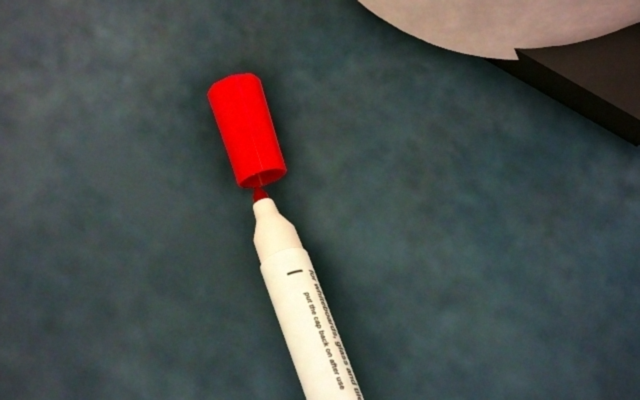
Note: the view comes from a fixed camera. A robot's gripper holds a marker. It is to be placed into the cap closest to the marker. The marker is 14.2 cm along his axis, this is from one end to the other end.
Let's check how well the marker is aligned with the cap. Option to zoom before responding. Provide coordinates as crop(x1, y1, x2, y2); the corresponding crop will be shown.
crop(180, 120, 340, 280)
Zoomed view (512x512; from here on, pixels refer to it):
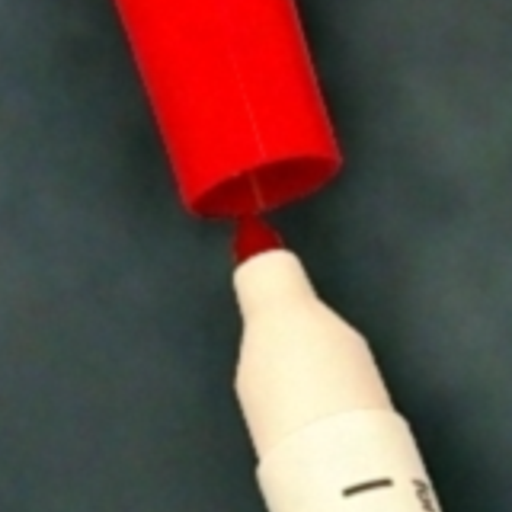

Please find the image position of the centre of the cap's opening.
(264, 187)

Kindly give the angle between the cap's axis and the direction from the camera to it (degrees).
73

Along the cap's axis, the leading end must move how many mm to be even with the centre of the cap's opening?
2.5 mm

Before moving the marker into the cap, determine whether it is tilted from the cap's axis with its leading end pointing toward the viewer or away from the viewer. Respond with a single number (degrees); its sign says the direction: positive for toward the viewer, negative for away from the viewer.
-14

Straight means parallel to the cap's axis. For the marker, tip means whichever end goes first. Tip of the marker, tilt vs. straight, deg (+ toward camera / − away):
-14°

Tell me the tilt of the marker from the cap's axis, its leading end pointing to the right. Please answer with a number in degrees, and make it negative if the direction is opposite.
-2

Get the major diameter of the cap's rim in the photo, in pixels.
141

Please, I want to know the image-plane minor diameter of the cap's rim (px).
42

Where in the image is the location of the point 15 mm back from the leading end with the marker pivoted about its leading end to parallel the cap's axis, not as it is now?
(292, 365)

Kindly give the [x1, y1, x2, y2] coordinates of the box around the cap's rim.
[197, 157, 331, 215]

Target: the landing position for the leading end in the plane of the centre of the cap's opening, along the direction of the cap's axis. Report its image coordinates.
(238, 194)

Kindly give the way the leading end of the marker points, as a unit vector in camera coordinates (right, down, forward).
[-0.33, -0.81, 0.48]

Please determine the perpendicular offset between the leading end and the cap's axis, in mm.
2.6
